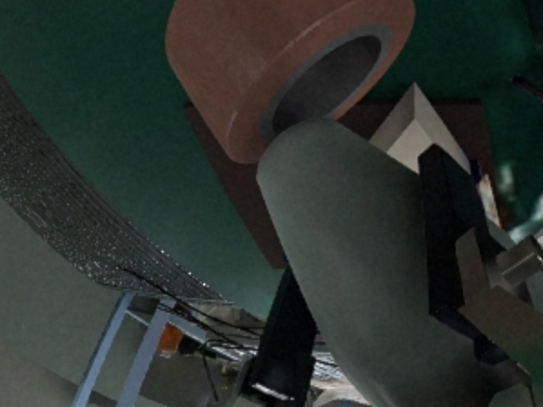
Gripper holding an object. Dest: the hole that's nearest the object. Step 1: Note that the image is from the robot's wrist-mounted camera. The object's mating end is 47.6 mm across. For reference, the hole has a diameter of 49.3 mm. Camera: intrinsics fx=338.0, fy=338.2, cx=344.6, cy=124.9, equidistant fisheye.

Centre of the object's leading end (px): (285,135)
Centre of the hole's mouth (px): (329,88)
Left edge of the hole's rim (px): (275,133)
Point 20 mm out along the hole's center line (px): (366,129)
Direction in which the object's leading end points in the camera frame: [-0.63, -0.75, 0.22]
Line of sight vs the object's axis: 72°
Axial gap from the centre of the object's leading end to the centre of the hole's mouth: 2.6 mm
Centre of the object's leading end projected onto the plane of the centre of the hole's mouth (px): (280,129)
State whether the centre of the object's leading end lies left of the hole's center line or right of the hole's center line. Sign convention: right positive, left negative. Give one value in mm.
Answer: -22.7
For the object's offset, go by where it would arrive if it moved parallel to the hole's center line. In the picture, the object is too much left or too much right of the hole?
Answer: Too much left
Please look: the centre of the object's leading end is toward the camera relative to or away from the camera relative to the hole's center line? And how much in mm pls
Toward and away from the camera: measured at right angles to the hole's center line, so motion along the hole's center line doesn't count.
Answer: 0.7 mm away
